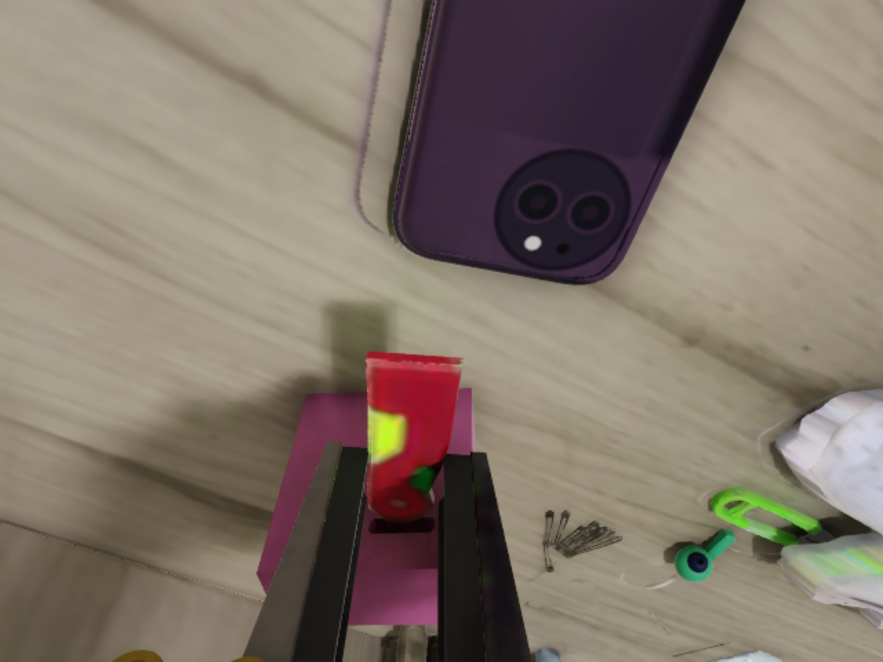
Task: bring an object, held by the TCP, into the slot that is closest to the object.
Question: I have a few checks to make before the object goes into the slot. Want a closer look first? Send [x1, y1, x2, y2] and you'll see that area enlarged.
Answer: [220, 290, 500, 570]
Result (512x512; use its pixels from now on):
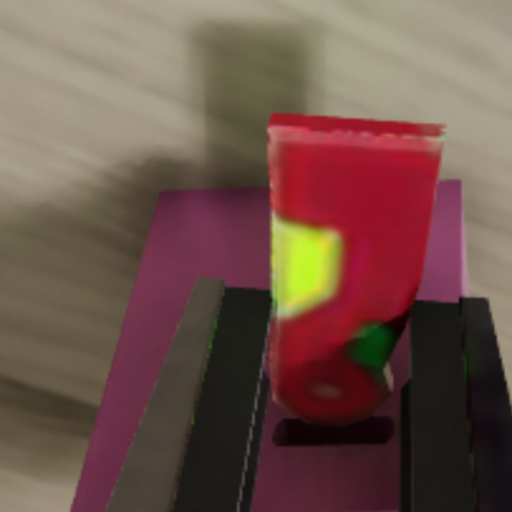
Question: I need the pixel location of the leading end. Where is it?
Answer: [328, 417]
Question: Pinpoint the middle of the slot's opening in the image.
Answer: [333, 431]
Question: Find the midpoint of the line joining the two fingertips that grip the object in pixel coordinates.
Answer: [338, 352]
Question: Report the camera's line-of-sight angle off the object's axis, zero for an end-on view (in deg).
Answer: 31
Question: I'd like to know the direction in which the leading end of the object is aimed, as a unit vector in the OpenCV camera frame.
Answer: [-0.09, 0.74, 0.67]
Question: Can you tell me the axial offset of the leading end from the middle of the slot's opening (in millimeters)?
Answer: 6
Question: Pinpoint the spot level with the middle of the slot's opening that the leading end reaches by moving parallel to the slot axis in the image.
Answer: [332, 439]
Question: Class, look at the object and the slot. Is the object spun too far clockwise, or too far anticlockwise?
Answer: anticlockwise
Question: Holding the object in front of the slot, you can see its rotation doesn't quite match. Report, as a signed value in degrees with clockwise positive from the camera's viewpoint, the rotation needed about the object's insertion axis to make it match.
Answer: +2 degrees
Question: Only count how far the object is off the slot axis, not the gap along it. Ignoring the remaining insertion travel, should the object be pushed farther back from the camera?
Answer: Yes.
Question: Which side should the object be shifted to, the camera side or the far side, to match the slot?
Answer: The far side, 2 mm.
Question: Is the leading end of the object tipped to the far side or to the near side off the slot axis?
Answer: far side
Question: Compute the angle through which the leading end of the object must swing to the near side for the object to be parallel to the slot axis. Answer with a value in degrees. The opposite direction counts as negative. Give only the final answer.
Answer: 6
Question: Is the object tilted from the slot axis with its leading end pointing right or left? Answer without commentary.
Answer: left
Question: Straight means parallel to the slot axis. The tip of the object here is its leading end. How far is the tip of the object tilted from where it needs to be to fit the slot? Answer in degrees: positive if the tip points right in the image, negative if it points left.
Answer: -9°
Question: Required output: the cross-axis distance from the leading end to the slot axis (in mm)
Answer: 2
